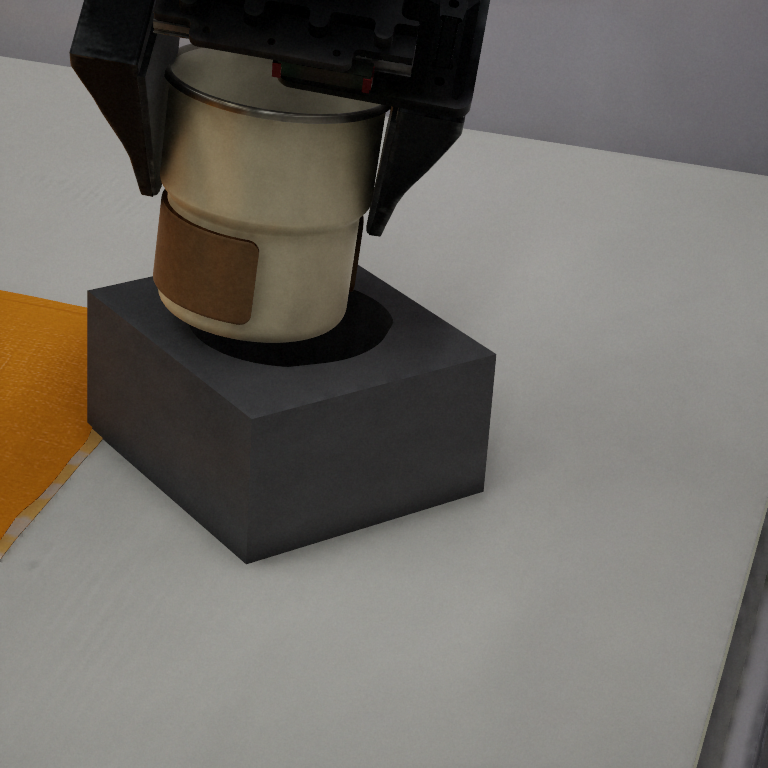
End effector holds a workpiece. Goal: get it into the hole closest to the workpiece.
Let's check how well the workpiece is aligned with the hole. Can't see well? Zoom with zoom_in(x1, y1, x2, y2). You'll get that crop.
zoom_in(10, 0, 470, 460)
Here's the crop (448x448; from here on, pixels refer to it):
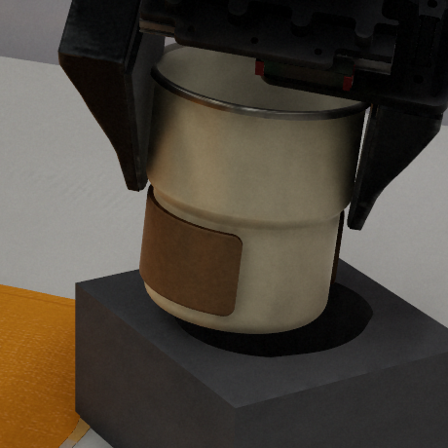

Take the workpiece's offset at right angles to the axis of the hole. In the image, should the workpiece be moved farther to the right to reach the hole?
Yes

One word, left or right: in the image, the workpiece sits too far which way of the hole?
left

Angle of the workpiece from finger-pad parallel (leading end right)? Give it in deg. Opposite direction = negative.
1

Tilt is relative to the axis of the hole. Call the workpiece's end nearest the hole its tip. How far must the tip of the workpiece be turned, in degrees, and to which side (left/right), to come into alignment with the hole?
5 degrees, right

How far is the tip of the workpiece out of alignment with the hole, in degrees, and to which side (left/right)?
5 degrees, left

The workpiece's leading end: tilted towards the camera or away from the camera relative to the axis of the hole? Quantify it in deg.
towards, 2°
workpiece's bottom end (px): [234, 299]
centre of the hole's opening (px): [273, 312]
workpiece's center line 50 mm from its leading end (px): [251, 168]
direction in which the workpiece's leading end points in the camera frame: [-0.14, 0.89, 0.42]
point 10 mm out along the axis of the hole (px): [275, 286]
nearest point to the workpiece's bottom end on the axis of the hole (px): [274, 300]
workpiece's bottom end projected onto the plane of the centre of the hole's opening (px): [233, 311]
